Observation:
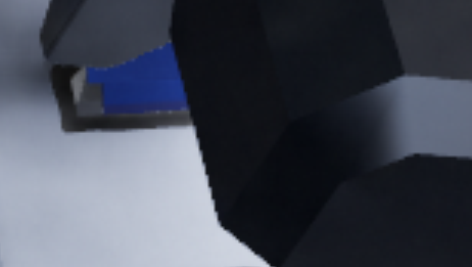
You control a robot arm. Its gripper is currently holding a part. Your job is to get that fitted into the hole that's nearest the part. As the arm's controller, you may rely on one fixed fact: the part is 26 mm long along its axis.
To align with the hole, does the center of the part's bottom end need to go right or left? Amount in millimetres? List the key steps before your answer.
Bottom at (160, 87), hole at (136, 82)
Gap along the axis ≈ 2.9 mm
Pushed straight in, it lands at (156, 99)
Its miss has a component of 24.6 px right
Scale that way ≈ 7.14 px/mm
Offset = 24.6 / 7.14 = 3.4 mm
Answer: 3.4 mm left

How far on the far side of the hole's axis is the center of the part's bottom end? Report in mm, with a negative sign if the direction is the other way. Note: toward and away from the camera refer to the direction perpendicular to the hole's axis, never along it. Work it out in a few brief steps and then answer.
Bottom at (160, 87), hole at (136, 82)
Gap along the axis ≈ 2.9 mm
Pushed straight in, it lands at (156, 99)
Its miss has a component of 10.0 px towards the camera
Scale that way ≈ 5.84 px/mm
Offset = 10.0 / 5.84 = 1.7 mm
Answer: -1.7

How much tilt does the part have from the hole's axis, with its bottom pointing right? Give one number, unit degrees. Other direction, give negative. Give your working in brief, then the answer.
Bottom at (160, 87)
10 mm back along its center line: (160, 45)
If it were straight, that would be at (173, 46)
The difference has a component of 12.3 px left
At about 7.28 px/mm, that's 12.3 / 7.28 = 1.7 mm
Its top leans asin(1.7 / 10) = 10° that way, so its bottom points right
Answer: 10
